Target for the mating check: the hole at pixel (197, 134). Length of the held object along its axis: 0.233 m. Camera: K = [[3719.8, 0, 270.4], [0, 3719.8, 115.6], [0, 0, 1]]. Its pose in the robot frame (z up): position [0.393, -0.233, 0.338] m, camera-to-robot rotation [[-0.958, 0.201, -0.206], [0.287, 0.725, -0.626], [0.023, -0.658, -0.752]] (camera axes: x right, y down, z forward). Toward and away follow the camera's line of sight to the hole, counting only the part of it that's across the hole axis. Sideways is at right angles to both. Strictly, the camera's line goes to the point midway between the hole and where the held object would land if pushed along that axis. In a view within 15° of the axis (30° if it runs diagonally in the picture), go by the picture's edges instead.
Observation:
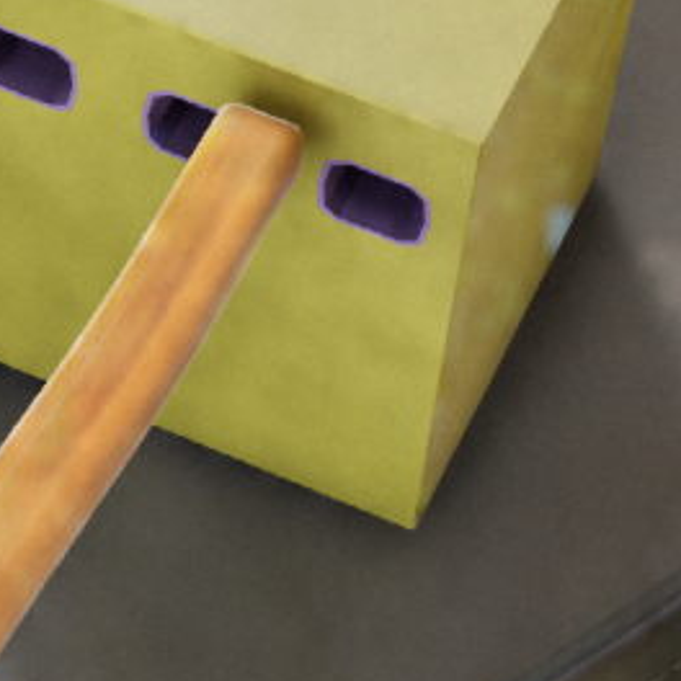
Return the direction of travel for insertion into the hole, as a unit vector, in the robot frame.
[-0.65, -0.76, 0.00]
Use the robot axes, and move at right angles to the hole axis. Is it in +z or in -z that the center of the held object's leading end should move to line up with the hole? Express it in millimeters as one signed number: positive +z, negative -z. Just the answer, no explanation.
-7.1
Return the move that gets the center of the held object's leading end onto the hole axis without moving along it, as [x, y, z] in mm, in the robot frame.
[6.4, -5.5, -7.1]
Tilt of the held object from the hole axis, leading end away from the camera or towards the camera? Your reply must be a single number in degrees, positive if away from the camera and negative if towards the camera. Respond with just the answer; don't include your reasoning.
+6
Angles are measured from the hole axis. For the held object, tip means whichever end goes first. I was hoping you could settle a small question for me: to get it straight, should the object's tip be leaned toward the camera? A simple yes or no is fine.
Yes
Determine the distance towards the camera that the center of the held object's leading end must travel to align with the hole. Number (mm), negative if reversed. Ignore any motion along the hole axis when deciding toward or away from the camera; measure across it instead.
-9.5
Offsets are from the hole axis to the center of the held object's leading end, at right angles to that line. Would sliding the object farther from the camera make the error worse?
No
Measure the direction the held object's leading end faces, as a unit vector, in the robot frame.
[-0.63, -0.77, -0.10]
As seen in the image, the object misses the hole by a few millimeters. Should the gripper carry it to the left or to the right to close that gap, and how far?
To the left, 5.7 mm
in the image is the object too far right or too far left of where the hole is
too far right
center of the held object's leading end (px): (264, 132)
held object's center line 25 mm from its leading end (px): (162, 297)
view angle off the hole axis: 53°
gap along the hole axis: 2.5 mm
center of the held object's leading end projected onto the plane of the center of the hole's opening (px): (275, 114)
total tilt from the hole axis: 6°
